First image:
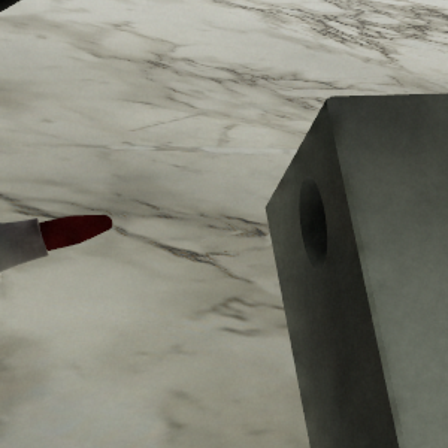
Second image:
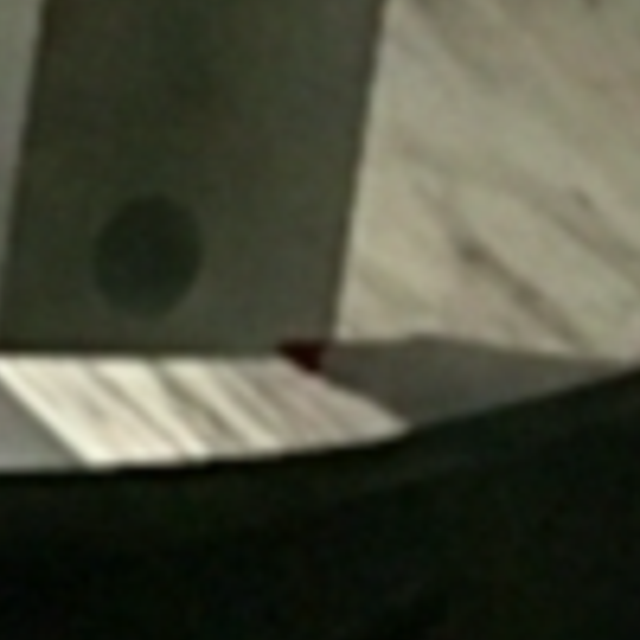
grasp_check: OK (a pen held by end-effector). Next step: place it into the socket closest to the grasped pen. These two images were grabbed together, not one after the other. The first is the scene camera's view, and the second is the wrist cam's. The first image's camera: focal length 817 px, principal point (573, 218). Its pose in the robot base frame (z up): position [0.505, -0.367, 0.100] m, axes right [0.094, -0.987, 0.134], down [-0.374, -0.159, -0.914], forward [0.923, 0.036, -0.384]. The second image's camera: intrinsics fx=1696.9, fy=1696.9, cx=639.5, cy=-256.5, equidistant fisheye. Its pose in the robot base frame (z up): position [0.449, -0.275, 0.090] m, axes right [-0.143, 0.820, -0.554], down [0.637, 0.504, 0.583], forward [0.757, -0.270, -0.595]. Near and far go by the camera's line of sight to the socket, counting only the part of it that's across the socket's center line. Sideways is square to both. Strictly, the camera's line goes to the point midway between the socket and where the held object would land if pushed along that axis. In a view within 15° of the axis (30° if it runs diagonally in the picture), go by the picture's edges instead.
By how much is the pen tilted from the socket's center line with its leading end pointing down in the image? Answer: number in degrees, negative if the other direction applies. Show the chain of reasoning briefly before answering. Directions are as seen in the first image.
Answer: Leading end at (112, 221)
10 mm back along its center line: (12, 244)
If it were straight, that would be at (8, 230)
The difference has a component of 13.4 px down in the image
At about 9.03 px/mm, that's 13.4 / 9.03 = 1.5 mm
Its rear end leans asin(1.5 / 10) = 9° that way, so its leading end points up in the image
Answer: -9
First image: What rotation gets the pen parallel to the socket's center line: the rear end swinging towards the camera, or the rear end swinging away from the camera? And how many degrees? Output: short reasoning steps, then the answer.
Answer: If it were straight, the pen would be seen about 87° from end-on
It's seen about 92° from end-on
Its rear end leans 92 - 87 = 5° away from the camera, so its leading end points towards the camera
Answer: 5° towards
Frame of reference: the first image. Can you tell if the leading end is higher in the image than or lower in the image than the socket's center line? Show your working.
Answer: Leading end at (112, 221), socket at (312, 223)
Gap along the axis ≈ 22.9 mm
Pushed straight in, it lands at (309, 202)
Its miss has a component of 21.0 px up in the image
Scale that way ≈ 7.58 px/mm
Offset = 21.0 / 7.58 = 2.8 mm
Answer: higher
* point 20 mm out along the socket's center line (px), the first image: (142, 241)
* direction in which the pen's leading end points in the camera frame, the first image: [0.85, -0.25, 0.45]
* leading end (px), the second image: (279, 350)
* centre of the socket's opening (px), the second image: (149, 256)
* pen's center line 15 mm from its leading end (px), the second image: (410, 378)
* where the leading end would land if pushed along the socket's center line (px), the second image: (141, 284)
